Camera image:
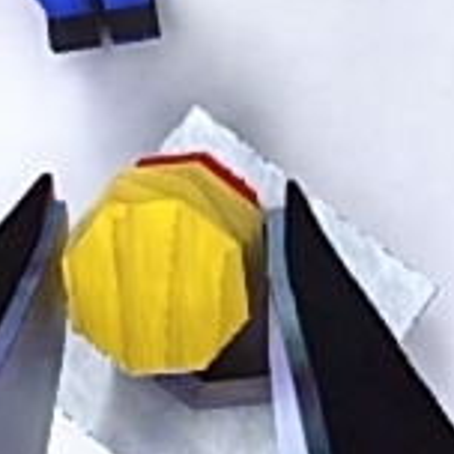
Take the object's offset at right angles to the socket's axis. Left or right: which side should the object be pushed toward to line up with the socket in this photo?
right

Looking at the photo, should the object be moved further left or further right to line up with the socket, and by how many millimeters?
Further right, 5.6 mm

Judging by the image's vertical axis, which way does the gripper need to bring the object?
Down

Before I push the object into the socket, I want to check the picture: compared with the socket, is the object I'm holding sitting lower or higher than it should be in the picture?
higher

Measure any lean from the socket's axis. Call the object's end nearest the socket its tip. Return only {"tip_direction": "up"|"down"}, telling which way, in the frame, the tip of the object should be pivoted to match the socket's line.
{"tip_direction": "down"}

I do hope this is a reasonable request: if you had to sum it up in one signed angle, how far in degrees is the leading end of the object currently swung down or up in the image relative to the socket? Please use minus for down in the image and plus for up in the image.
+12°
